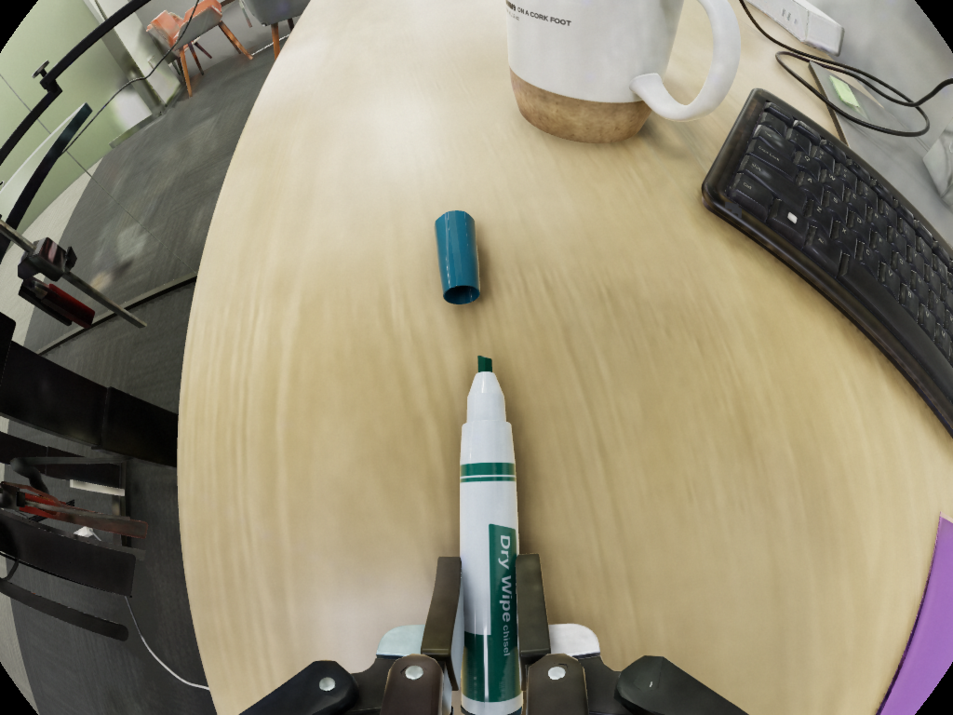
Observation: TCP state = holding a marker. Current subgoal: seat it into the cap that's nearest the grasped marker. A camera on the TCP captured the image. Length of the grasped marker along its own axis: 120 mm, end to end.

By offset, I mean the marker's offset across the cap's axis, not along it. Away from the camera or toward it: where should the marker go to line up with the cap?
Away from it

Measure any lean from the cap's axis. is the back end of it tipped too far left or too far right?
left

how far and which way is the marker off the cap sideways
5.2 mm right
